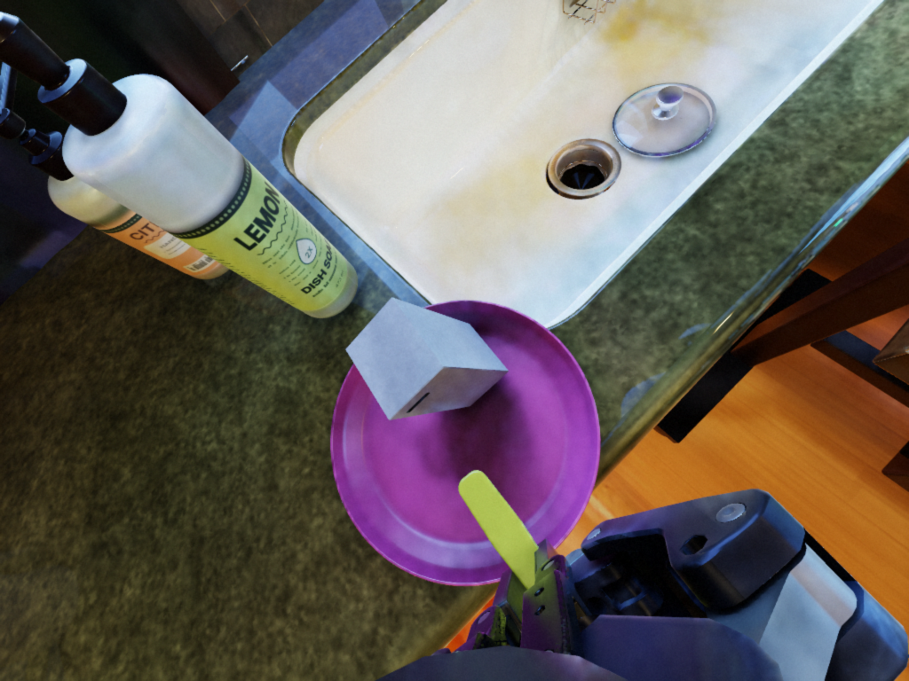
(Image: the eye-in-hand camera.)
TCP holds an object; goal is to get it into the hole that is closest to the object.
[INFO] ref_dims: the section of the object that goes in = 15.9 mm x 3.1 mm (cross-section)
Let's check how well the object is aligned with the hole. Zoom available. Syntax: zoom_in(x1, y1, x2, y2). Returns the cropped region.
zoom_in(320, 370, 590, 640)
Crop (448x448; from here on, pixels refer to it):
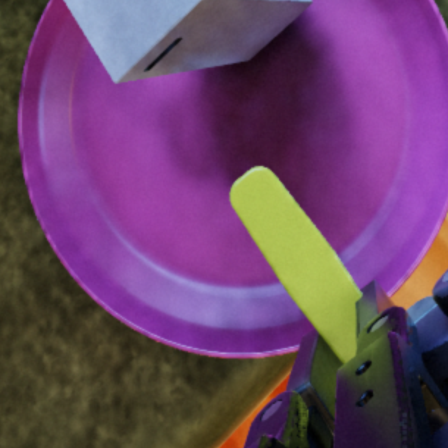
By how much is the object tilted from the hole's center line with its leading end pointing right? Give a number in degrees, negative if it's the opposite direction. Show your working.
Leading end at [242, 175]
30 mm back along its center line: [312, 275]
If it were straight, that would be at [311, 277]
The difference has a component of 2.4 px right
At about 3.96 px/mm, that's 2.4 / 3.96 = 0.6 mm
Its back end leans asin(0.6 / 30) = 1° that way, so its leading end points left
Answer: -1
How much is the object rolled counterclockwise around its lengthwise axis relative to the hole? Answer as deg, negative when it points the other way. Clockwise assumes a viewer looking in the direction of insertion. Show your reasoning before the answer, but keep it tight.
Across its leading end, its midline runs from [226, 188] to [259, 162]
Matched to the hole, that would run from [228, 186] to [257, 163]
So it's rolled about 21° clockwise
Answer: -21
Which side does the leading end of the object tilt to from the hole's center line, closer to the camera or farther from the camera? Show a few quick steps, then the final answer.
If it were straight, the object would be seen about 86° from end-on
It's seen about 90° from end-on
Its back end leans 90 - 86 = 4° farther from the camera, so its leading end points closer to the camera
Answer: closer
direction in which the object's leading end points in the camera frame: [-0.59, -0.74, 0.31]
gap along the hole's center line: 42.3 mm
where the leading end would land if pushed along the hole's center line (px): [161, 53]
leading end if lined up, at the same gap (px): [243, 175]
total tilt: 4°
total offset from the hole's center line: 2.1 mm
